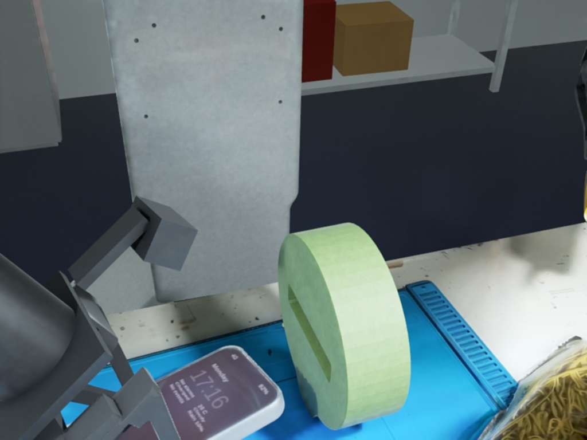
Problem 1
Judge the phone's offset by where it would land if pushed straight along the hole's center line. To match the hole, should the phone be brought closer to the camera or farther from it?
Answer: Closer
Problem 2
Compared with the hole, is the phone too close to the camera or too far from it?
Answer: Too far
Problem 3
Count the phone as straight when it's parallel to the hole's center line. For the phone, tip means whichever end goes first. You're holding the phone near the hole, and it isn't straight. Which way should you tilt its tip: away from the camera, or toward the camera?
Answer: toward
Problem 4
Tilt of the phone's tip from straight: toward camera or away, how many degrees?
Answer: Away, 5°
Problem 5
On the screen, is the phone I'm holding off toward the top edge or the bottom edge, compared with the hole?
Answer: bottom
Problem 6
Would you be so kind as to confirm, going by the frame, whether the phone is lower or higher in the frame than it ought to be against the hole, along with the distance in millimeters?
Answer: Lower, 19.6 mm
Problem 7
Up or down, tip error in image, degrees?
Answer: Up 13°
